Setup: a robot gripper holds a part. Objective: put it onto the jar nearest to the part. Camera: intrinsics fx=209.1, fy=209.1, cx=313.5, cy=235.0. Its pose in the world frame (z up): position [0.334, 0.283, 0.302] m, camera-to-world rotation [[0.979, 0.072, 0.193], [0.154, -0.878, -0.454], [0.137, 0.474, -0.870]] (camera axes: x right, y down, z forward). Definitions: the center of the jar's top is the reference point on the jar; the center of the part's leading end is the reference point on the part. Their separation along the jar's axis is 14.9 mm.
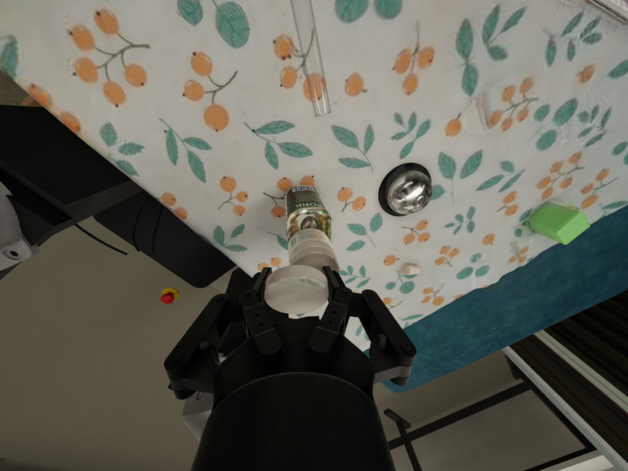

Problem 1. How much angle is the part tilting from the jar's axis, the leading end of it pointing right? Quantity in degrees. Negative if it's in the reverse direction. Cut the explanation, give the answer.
5
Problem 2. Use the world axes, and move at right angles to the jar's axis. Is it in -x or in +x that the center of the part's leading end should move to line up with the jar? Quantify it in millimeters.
18 mm +x
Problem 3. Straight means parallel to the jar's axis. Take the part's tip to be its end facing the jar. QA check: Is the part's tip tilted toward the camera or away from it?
The tip is tilted 11° toward the camera.
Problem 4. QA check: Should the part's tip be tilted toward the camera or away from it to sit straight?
The tip should be tilted 11° away from the camera.
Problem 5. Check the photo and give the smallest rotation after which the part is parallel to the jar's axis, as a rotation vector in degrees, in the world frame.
[-12, 2, 0]
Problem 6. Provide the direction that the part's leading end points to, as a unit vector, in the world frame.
[0.04, 0.22, -0.98]
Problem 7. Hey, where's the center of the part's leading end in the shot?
[296, 285]
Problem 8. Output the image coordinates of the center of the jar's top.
[315, 272]
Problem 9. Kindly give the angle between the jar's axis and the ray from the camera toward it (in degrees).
39
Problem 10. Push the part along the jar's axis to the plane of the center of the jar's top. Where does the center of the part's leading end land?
[295, 274]
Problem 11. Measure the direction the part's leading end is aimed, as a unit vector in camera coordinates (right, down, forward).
[-0.06, -0.65, 0.76]
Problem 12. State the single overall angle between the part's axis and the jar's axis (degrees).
13
